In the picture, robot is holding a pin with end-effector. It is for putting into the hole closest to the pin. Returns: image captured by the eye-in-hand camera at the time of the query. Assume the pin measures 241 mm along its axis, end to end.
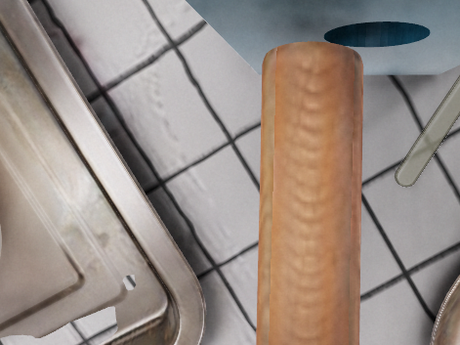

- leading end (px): (312, 57)
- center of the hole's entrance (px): (375, 36)
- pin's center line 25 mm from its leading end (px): (310, 156)
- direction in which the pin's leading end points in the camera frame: [0.02, -1.00, -0.01]
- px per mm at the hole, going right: 4.0
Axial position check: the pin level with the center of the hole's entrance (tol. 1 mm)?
no
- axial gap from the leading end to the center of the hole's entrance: 0.6 cm
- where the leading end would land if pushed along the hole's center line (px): (312, 34)
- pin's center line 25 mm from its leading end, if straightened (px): (310, 156)
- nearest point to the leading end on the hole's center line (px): (374, 59)
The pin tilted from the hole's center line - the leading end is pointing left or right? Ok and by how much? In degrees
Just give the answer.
left, 0.4°
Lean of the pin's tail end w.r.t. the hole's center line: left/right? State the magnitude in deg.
right, 0.4°
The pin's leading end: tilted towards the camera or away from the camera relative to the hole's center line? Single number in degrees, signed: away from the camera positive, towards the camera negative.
+9.4
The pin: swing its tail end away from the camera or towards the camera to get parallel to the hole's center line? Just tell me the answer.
away
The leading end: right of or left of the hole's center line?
left
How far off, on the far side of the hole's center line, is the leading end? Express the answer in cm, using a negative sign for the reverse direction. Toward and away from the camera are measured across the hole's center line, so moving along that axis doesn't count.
-0.3
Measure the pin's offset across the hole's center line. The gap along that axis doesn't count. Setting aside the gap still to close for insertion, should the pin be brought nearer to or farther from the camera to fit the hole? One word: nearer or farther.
farther
